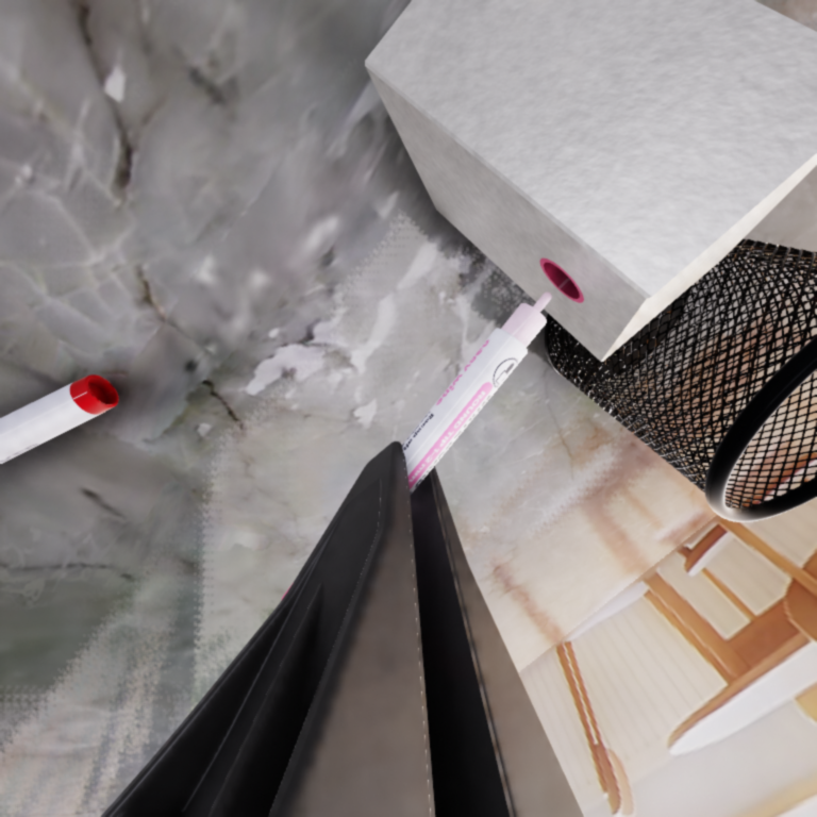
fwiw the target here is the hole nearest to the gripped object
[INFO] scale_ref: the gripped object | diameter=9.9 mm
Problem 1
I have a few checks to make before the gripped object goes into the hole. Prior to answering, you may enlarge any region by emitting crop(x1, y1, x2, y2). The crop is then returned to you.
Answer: crop(430, 270, 630, 470)
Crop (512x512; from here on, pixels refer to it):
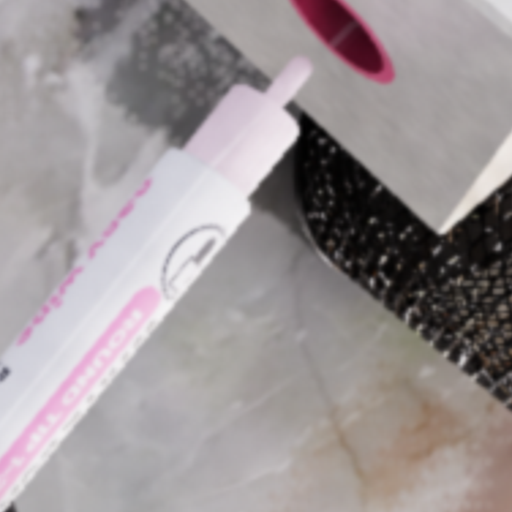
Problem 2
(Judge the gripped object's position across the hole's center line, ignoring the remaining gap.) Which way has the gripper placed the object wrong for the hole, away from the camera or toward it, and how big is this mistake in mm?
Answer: Away from the camera, 2.1 mm.
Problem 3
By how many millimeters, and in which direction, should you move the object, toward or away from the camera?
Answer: 2.1 mm toward the camera
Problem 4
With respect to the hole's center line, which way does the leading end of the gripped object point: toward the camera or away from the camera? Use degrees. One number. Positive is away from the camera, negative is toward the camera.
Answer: 6
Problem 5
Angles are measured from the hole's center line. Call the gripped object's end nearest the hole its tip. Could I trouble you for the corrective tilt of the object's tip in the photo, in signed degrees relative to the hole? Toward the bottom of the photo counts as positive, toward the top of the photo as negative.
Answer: +8°
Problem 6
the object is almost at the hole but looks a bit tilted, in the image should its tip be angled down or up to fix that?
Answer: its tip should be angled down.
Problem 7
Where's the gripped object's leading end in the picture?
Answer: (307, 58)
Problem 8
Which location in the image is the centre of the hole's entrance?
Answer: (336, 27)
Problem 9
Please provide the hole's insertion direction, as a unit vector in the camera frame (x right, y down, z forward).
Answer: [0.71, -0.67, -0.22]
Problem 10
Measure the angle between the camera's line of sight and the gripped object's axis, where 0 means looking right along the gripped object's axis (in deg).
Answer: 71°
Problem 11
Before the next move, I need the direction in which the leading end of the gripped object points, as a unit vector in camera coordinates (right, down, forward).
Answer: [0.62, -0.78, -0.10]
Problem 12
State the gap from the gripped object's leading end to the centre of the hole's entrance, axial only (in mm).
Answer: 3.2 mm
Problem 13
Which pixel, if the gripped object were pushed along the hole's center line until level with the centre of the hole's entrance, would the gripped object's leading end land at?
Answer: (334, 34)
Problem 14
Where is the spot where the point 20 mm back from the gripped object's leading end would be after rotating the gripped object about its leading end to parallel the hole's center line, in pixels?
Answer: (149, 206)
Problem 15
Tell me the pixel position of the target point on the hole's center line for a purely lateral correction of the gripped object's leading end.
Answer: (309, 52)
